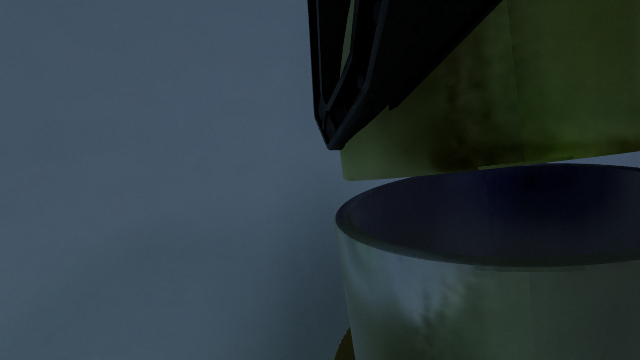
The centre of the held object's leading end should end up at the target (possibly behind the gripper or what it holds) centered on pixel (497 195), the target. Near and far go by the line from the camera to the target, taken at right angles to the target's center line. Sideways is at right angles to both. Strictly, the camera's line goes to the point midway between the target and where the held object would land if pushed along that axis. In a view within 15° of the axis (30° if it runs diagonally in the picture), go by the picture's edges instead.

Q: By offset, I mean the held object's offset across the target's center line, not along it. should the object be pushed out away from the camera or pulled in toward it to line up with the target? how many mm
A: pulled in toward the camera, 10 mm
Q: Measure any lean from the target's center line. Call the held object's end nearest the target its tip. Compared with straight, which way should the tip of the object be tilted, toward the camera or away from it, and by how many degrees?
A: Away from the camera, 8°
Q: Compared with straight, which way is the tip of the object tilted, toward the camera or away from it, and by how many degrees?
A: Toward the camera, 8°
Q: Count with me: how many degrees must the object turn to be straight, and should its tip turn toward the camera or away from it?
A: 8 degrees, away from the camera.
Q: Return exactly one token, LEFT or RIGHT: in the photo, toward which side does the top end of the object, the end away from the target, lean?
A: LEFT
